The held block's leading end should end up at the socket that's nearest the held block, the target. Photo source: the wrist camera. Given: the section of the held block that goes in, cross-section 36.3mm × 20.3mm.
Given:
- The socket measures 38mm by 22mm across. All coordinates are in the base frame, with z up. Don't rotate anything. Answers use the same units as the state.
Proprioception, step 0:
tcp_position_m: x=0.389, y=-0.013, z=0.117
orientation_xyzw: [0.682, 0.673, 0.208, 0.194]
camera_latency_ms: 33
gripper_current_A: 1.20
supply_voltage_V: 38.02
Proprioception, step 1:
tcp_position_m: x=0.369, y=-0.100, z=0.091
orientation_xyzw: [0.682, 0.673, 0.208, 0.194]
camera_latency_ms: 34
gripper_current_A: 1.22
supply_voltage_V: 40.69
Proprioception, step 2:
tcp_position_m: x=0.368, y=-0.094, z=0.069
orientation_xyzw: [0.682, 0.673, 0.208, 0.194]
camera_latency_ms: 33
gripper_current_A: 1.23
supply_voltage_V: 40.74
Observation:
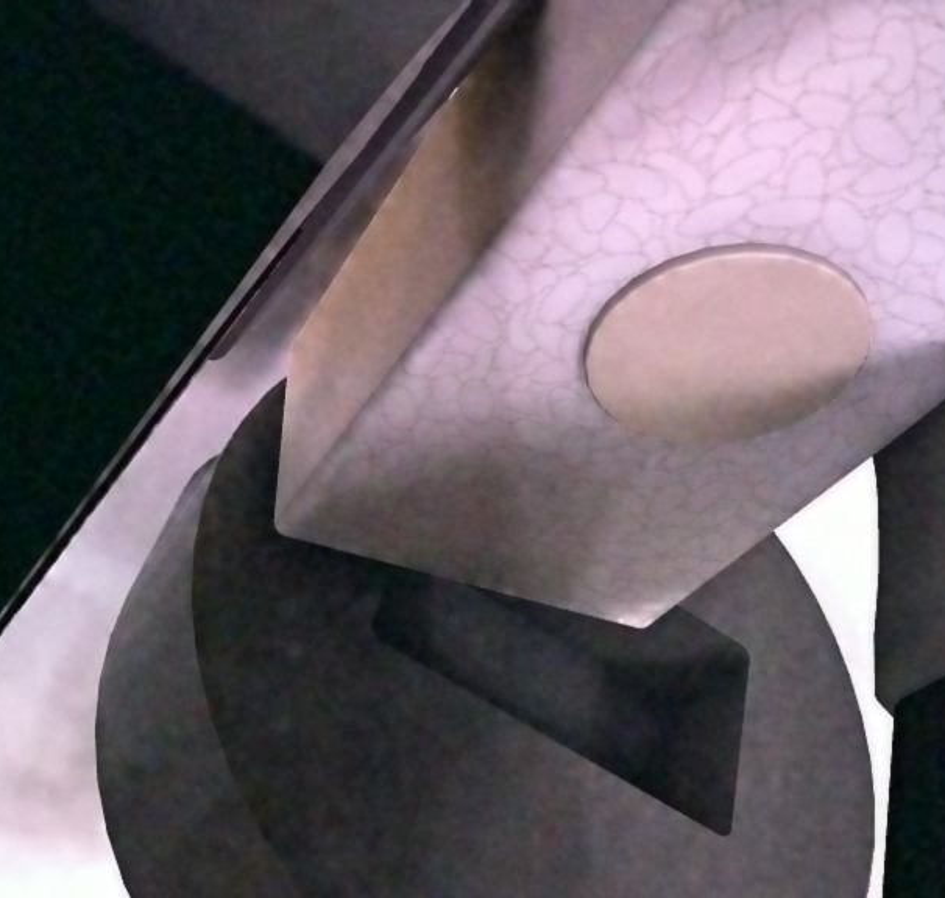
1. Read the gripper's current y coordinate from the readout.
-0.094 m
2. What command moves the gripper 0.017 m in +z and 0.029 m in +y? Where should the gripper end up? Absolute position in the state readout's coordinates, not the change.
x=0.368, y=-0.065, z=0.086
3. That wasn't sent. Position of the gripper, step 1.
x=0.369, y=-0.100, z=0.091
